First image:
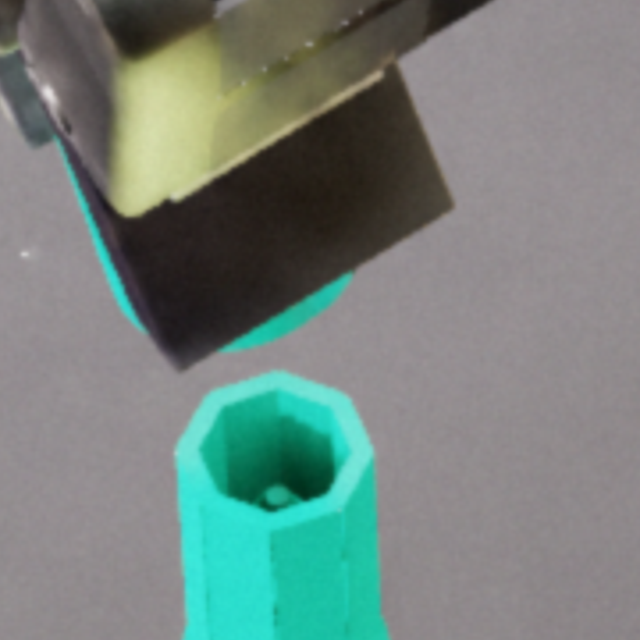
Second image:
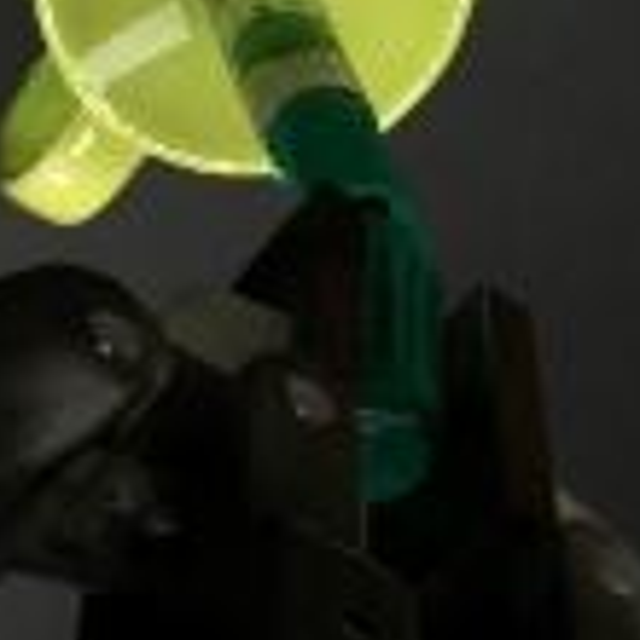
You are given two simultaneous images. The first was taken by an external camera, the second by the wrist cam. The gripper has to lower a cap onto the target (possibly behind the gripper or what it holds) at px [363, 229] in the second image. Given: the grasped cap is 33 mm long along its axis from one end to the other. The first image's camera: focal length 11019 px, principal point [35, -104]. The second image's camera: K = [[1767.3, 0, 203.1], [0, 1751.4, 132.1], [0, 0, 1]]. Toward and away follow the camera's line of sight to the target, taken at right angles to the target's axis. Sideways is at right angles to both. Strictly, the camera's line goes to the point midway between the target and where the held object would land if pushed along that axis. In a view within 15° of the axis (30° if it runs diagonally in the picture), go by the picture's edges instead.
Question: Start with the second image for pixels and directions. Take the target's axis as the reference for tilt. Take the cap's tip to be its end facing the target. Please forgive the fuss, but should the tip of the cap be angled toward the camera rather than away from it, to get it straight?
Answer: No
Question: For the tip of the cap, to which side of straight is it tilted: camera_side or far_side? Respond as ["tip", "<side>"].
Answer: ["tip", "camera_side"]
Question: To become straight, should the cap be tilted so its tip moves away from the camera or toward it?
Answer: It should be tilted so its tip moves away from the camera.
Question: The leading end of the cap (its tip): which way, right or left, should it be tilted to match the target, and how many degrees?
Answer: Left, 12°
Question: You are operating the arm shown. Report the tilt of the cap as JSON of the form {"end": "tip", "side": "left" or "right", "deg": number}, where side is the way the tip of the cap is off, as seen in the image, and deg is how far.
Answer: {"end": "tip", "side": "right", "deg": 12}
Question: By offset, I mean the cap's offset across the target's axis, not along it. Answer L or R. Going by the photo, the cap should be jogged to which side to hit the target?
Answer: R
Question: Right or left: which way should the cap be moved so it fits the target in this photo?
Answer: right
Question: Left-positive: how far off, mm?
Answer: 2.2 mm
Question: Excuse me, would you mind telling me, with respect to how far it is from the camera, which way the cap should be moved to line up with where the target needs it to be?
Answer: Farther from the camera
